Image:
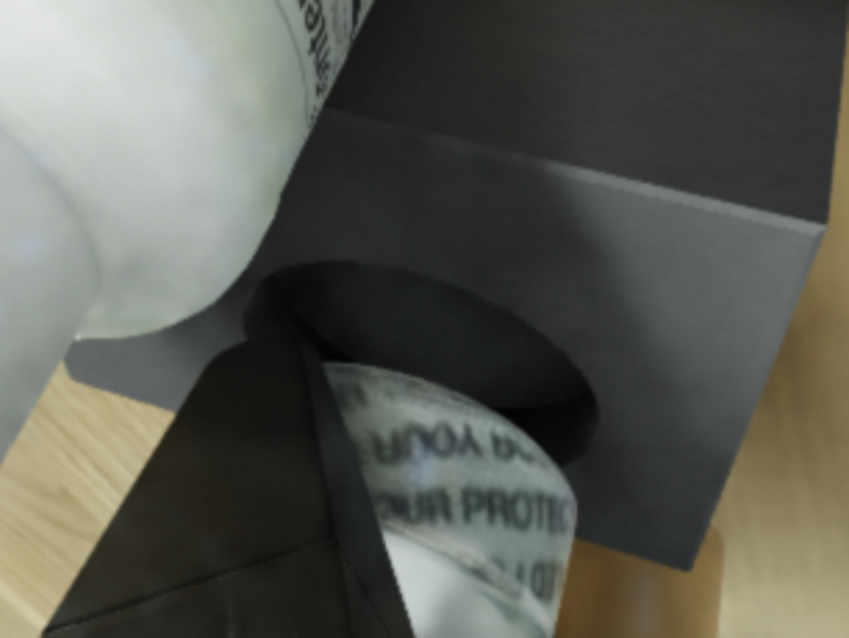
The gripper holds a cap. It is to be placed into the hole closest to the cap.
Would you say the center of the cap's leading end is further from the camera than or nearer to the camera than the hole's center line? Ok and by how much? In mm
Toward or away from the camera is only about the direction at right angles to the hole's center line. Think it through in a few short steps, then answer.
Leading end at (400, 450), hole at (414, 376)
Gap along the axis ≈ 10.3 mm
Pushed straight in, it lands at (427, 370)
Its miss has a component of 10.5 px nearer to the camera
Scale that way ≈ 4.14 px/mm
Offset = 10.5 / 4.14 = 2.5 mm
Answer: Nearer, 2.5 mm

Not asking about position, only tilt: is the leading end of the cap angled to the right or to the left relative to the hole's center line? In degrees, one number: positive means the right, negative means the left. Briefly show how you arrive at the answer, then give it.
Leading end at (400, 450)
10 mm back along its center line: (375, 537)
If it were straight, that would be at (372, 536)
The difference has a component of 3.7 px to the right
At about 9.65 px/mm, that's 3.7 / 9.65 = 0.4 mm
Its back end leans asin(0.4 / 10) = 2° that way, so its leading end points to the left
Answer: -2
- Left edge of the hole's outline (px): (242, 312)
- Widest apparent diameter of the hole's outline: 376 px
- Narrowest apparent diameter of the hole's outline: 178 px
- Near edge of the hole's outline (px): (445, 281)
